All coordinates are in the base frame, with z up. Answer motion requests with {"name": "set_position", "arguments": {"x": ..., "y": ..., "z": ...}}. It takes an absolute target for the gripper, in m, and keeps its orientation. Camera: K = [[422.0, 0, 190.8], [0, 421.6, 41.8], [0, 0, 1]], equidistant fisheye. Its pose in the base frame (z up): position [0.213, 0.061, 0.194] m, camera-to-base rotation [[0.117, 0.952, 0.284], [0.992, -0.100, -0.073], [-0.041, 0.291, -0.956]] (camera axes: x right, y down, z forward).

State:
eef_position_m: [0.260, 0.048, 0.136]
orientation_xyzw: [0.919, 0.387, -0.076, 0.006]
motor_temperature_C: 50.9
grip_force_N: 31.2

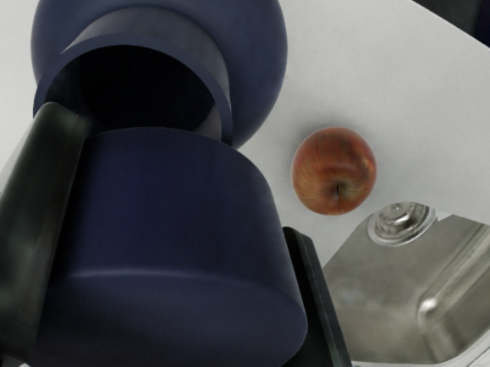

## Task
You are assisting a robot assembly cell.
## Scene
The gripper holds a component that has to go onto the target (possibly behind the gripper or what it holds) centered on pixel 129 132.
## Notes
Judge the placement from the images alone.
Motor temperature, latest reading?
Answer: 50.9 C
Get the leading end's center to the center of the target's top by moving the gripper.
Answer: {"name": "set_position", "arguments": {"x": 0.246, "y": 0.045, "z": 0.128}}
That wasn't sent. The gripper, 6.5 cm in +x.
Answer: {"name": "set_position", "arguments": {"x": 0.325, "y": 0.048, "z": 0.136}}
